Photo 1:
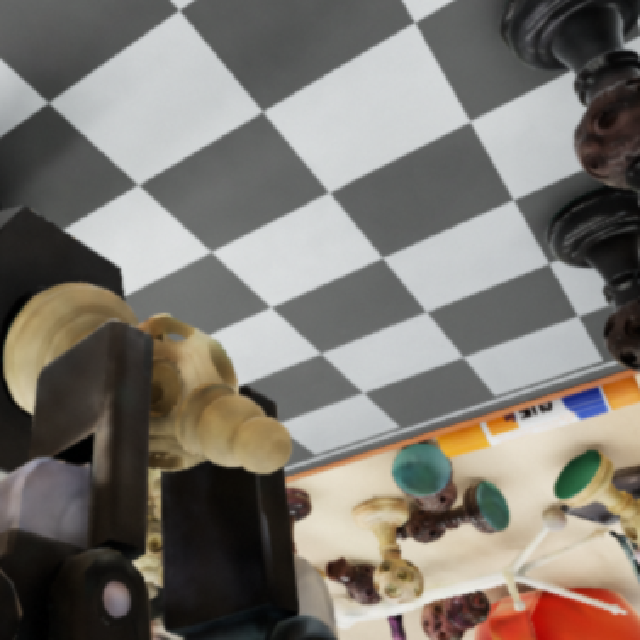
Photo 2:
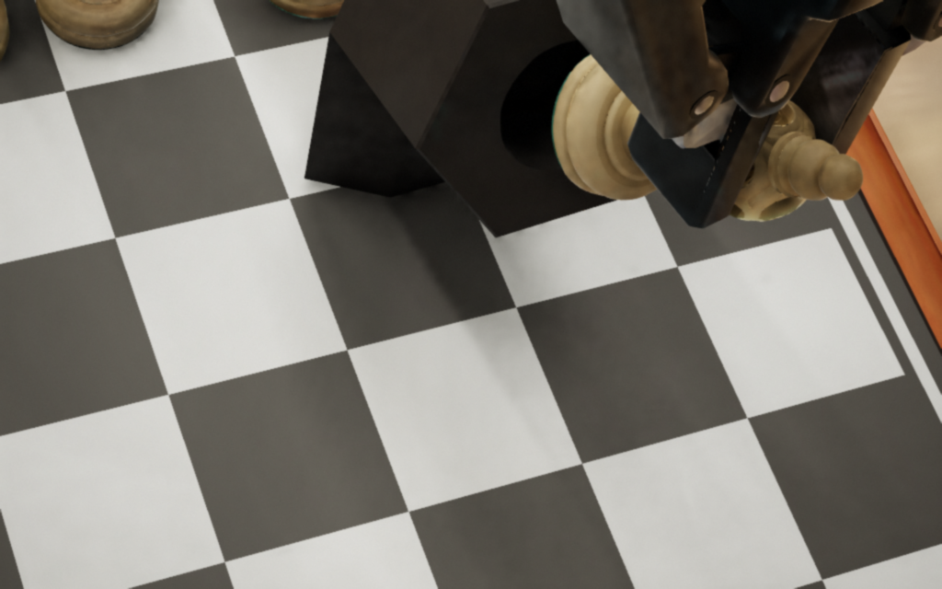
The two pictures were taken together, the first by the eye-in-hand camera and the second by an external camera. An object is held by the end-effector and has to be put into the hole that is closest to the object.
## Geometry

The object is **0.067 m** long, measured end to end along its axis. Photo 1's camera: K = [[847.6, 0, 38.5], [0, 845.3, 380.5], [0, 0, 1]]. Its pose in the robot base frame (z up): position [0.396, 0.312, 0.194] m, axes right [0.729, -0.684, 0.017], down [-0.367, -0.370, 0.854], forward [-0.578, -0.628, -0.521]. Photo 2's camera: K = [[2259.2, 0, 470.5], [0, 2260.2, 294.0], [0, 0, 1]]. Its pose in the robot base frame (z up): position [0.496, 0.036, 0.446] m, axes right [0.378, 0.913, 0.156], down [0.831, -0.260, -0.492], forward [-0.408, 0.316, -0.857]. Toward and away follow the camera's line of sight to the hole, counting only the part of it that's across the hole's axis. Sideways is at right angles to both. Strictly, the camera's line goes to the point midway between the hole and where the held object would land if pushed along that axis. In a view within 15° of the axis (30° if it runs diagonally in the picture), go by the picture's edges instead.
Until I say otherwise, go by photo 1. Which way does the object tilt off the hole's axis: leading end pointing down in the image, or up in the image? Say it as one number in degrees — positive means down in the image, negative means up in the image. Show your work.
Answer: Leading end at [65, 350]
50 mm back along its center line: [203, 412]
If it were straight, that would be at [287, 339]
The difference has a component of 66.6 px down in the image
At about 6.49 px/mm, that's 66.6 / 6.49 = 10.3 mm
Its rear end leans asin(10.3 / 50) = 12° that way, so its leading end points up in the image
So: -12
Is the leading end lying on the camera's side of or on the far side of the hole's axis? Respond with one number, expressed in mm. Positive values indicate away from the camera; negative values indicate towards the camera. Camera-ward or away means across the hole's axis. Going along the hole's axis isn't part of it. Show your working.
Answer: Photo 1: leading end at [65, 350], hole at [48, 353]
Photo 2: leading end at [605, 120], hole at [567, 105]
Let g be the gap along the axis, d the offset away from photo 1's camera, and s the offset downward in photo 1
s ≈ -0.3 mm
In photo 1 it looks 3.5 mm out along the axis: 0.69 g + 0.73 d = 3.5
In photo 2 it looks 3.8 mm across the axis (right is positive): -0.99 d + 0.14 s = 3.8
Solving: g = 9.2 mm, d = -3.9 mm
So: -3.9
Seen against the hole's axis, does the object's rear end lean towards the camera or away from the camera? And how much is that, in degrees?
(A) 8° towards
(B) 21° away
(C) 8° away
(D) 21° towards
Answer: D
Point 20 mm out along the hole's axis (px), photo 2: [614, 161]
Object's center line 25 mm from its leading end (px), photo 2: [692, 142]
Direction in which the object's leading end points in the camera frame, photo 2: [-0.58, -0.22, 0.79]
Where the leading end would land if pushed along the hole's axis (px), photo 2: [584, 95]
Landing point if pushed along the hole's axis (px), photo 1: [34, 352]
